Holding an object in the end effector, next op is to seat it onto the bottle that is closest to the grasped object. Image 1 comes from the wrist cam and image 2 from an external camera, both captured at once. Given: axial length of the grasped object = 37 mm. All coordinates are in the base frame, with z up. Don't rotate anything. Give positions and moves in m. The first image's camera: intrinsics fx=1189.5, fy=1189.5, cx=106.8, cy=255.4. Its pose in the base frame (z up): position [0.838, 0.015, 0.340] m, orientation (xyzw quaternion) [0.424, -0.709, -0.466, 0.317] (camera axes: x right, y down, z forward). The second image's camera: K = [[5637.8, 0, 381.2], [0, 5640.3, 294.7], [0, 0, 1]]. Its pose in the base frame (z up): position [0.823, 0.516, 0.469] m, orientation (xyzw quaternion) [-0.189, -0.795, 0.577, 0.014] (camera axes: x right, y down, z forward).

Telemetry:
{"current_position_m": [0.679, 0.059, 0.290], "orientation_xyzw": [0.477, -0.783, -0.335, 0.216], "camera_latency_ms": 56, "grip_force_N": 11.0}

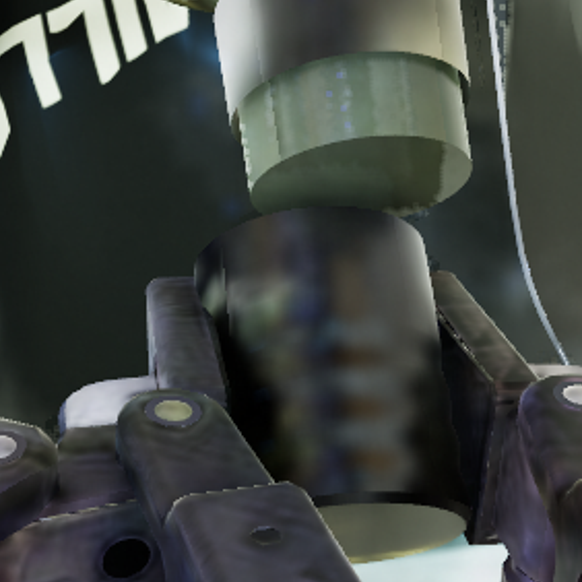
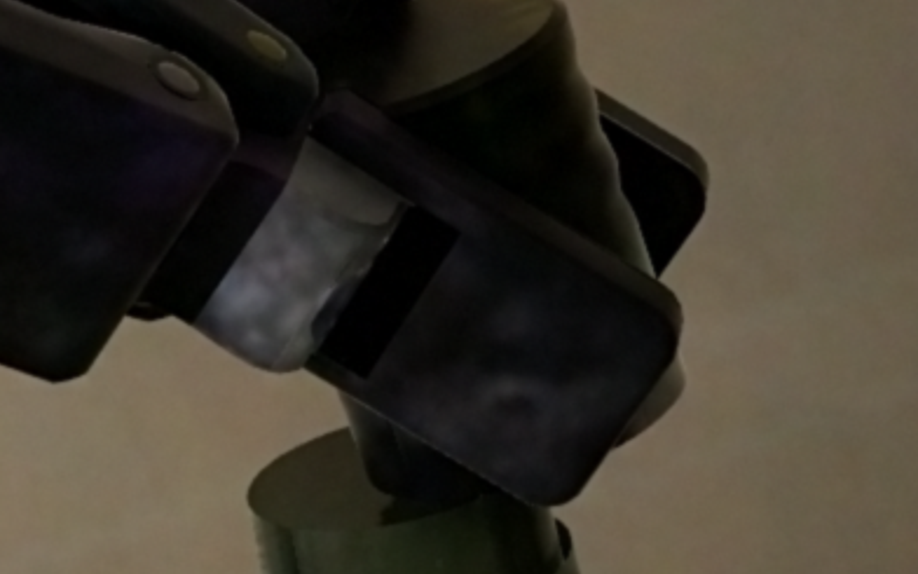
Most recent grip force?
11.0 N
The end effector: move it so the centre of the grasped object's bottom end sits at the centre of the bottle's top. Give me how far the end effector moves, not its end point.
[0.011, -0.011, -0.005]
